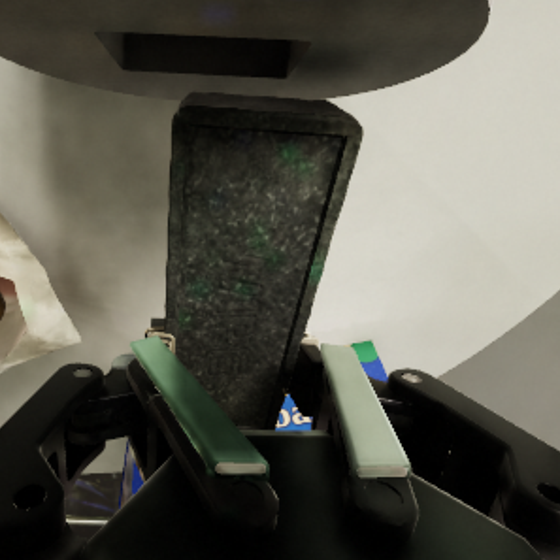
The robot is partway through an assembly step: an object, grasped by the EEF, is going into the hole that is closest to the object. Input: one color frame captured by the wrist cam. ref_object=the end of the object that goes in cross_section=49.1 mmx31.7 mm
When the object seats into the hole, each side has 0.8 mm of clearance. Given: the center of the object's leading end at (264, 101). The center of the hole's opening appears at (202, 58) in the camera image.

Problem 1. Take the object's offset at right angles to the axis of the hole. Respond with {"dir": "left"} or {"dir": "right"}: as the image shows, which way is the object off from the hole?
{"dir": "right"}
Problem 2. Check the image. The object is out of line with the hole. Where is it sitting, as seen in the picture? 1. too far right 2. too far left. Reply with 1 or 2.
1
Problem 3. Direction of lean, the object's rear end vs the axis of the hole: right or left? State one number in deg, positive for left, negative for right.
1
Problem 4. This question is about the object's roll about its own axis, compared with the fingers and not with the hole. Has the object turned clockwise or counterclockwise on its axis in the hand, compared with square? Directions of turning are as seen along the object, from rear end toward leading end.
Counterclockwise
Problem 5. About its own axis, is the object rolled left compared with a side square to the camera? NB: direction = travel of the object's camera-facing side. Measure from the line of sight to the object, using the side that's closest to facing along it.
No
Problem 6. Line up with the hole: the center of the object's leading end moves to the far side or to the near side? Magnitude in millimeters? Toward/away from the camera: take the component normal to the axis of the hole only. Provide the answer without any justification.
3.0 mm to the near side
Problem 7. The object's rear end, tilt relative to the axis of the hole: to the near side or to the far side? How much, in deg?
18 deg to the far side
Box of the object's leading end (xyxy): [177, 89, 364, 117]
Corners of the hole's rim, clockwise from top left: (91, 30), (314, 41), (286, 78), (122, 70)
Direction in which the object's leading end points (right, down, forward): [0.05, -0.82, -0.57]
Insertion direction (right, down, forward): [0.06, -0.95, -0.30]
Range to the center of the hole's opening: 12.4 cm
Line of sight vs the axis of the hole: 75 deg
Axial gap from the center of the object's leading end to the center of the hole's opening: 9.2 mm
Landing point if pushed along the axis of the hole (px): (268, 64)
